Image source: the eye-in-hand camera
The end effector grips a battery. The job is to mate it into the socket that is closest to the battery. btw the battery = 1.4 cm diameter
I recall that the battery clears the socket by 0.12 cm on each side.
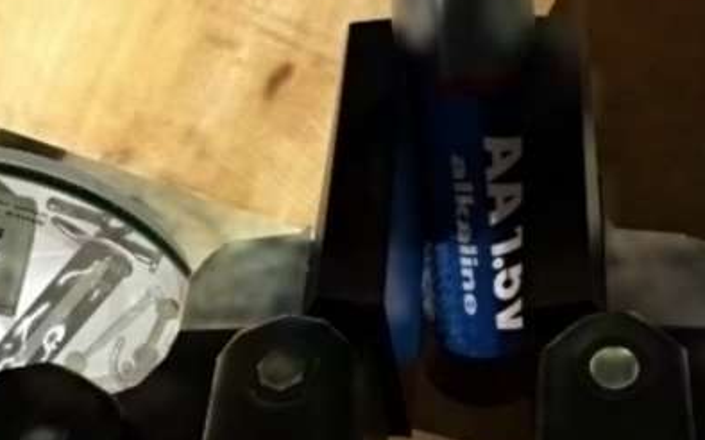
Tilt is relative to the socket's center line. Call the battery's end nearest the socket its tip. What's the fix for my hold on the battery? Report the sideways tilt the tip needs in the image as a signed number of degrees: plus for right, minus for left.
4.8°

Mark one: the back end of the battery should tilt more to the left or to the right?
left

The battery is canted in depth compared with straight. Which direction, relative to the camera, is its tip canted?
Toward the camera

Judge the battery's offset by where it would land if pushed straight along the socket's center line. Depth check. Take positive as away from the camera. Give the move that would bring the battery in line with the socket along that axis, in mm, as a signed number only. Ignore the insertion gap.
-2

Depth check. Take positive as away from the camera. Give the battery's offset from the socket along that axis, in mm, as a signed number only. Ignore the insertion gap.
+2
